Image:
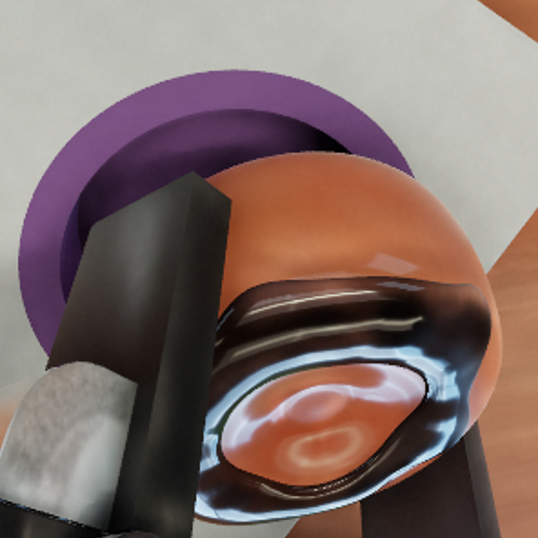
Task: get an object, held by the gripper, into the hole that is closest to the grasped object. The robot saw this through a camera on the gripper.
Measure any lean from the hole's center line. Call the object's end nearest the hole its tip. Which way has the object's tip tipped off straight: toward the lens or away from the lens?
Toward the lens, by 16°.
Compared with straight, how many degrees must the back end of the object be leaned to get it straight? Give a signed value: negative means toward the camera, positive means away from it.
-16°
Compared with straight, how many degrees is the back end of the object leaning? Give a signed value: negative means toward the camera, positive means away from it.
+16°
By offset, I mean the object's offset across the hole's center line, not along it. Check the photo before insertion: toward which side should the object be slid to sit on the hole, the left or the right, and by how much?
The left, 9.6 mm
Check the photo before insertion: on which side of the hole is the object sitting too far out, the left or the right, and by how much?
The right, 9.6 mm
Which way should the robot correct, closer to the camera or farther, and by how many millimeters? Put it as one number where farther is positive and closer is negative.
+1.2 mm
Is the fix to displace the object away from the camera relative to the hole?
Yes
